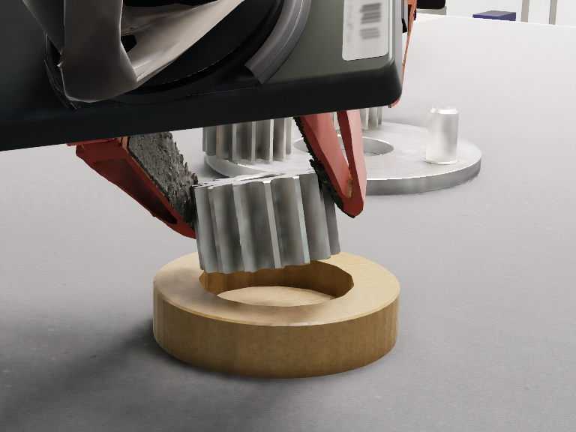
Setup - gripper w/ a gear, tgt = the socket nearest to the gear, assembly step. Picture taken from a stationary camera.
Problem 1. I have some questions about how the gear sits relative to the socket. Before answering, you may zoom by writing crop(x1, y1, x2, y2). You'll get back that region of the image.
crop(90, 100, 400, 410)
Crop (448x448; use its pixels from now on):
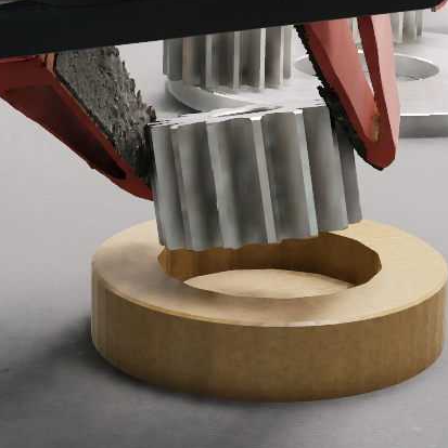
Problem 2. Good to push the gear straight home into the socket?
No. Swing the gear's top 9 deg right and 10 deg closer to the camera, pivoting on its lower end. Move the gear 2.0 mm right and 8.6 mm farther from the camera. Then push it straight in.
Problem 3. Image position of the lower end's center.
[261, 232]
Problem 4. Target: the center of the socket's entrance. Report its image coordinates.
[270, 259]
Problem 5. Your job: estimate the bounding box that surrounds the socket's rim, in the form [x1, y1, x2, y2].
[157, 225, 381, 298]
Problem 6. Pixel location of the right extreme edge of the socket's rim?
[382, 262]
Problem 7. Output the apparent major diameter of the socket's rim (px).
224
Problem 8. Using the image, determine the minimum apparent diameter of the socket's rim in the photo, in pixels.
73
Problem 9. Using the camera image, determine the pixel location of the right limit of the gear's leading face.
[363, 218]
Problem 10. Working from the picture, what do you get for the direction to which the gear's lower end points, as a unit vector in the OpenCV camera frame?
[0.13, 0.99, 0.10]
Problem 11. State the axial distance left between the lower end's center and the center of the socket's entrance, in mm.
8.9
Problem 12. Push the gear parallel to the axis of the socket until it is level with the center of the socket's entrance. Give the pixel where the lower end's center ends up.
[260, 272]
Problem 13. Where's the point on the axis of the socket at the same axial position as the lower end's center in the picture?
[271, 219]
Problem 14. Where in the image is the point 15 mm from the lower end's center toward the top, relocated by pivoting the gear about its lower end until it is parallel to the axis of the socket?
[263, 162]
